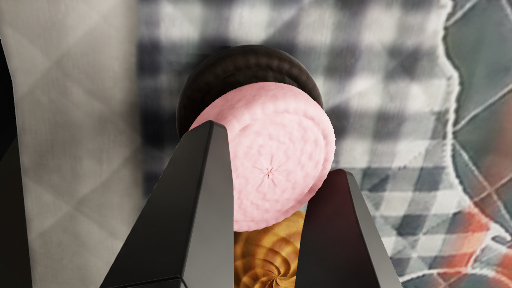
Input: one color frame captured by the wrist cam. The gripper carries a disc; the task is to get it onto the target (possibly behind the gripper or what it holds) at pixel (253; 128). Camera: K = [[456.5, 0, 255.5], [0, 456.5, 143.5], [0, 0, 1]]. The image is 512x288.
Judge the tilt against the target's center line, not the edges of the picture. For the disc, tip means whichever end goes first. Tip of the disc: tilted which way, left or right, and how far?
15° to the left

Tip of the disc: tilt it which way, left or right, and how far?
15° to the right

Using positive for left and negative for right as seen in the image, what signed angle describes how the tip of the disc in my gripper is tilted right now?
15°

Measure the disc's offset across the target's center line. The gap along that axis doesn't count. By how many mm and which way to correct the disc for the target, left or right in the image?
2 mm right

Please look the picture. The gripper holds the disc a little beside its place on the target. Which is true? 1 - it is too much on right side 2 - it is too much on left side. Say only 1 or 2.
2

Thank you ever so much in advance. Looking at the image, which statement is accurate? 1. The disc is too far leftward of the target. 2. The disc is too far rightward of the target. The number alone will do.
1

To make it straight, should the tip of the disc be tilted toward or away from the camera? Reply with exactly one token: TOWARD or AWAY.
AWAY

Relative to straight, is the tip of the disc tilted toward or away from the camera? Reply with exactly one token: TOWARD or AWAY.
TOWARD
